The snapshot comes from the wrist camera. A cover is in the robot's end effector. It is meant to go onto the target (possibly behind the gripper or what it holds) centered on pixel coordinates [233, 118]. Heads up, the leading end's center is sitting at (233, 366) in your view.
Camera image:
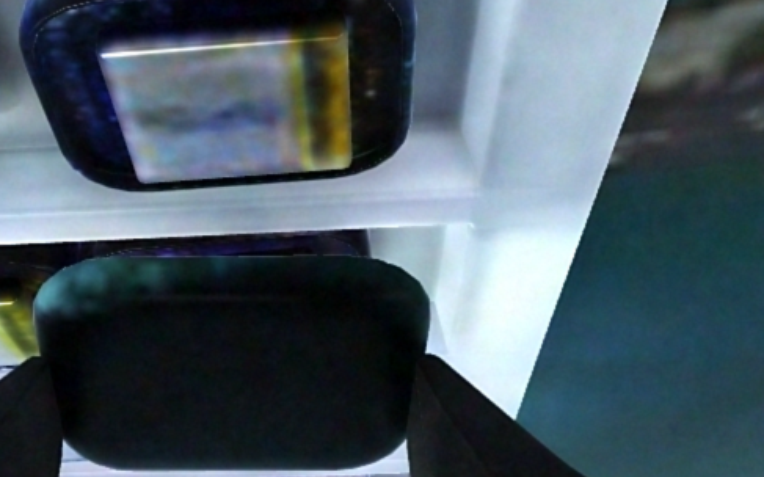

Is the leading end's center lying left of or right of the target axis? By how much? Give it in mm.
Left, 0.3 mm
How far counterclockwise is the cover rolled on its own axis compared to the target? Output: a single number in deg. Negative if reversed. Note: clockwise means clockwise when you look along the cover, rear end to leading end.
-6
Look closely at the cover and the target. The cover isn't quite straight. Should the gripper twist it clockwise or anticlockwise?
anticlockwise
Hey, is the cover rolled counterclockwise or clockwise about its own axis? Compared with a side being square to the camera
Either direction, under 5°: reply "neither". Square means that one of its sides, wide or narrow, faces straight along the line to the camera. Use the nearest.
neither
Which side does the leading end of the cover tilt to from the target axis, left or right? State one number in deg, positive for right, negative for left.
1
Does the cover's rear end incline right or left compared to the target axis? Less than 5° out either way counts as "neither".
neither
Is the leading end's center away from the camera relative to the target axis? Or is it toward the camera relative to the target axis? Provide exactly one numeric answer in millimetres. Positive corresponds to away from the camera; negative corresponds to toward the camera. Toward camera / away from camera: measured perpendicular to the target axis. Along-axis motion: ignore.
19.2
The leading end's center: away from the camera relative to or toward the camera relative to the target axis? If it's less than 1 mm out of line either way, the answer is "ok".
Away
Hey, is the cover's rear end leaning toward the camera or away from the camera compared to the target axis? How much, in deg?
Toward, 13°
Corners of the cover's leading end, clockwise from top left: (20, 256), (440, 253), (408, 456), (64, 458)
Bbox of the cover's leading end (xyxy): [20, 253, 440, 458]
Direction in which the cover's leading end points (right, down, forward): [0.00, -0.58, 0.82]
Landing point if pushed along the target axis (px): (231, 206)
